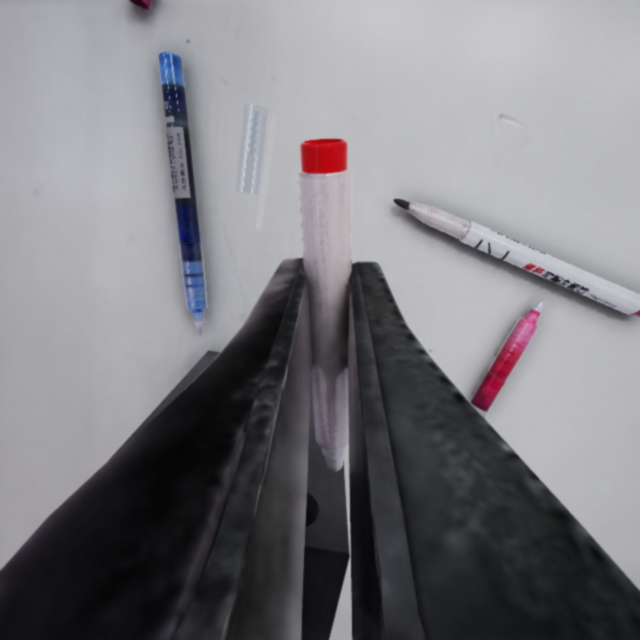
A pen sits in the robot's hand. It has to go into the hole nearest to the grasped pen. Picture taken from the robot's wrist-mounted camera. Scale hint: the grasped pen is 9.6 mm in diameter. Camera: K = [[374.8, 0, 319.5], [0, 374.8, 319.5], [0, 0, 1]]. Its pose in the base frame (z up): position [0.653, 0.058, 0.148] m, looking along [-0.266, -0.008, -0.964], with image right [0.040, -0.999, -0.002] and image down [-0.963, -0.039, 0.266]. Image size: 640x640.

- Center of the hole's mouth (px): [291, 506]
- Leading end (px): [334, 466]
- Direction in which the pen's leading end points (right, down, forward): [0.04, 0.85, 0.52]
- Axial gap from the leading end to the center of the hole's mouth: 11.4 mm
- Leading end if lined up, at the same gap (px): [298, 471]
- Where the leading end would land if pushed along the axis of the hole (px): [327, 500]
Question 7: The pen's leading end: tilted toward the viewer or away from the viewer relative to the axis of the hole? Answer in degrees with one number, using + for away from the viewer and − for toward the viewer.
18
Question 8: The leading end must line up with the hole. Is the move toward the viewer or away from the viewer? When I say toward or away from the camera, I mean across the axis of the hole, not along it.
Toward
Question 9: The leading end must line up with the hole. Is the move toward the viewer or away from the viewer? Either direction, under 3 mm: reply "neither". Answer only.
Toward
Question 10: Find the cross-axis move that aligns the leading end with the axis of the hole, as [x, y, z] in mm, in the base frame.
[1.4, 10.0, 4.5]
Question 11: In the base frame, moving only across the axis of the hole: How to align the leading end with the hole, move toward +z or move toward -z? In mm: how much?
4.5 mm +z
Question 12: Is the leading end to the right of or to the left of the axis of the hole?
Right
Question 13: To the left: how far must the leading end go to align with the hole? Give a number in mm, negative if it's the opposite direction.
9.5
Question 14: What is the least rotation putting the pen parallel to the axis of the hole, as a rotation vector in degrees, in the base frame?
[2, 16, -12]
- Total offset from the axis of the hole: 11.0 mm
